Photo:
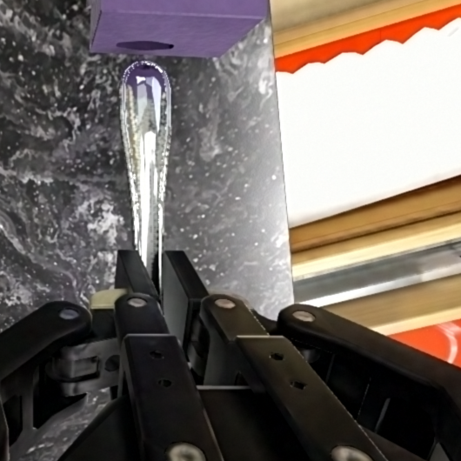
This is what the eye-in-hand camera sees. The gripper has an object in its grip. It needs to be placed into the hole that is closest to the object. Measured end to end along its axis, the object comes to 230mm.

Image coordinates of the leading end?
(144, 61)

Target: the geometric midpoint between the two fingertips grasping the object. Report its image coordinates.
(148, 276)

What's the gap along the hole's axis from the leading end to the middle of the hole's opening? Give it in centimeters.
0.57 cm

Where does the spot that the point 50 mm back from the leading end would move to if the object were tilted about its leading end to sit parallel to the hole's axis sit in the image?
(138, 191)

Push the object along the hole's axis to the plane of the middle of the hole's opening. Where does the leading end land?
(144, 45)

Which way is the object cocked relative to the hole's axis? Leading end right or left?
left

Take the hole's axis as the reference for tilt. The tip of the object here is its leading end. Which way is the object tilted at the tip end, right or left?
Left

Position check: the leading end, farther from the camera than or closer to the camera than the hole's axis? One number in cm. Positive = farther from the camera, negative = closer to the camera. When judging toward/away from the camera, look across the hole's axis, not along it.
-0.02

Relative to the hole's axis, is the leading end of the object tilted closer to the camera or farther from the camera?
farther
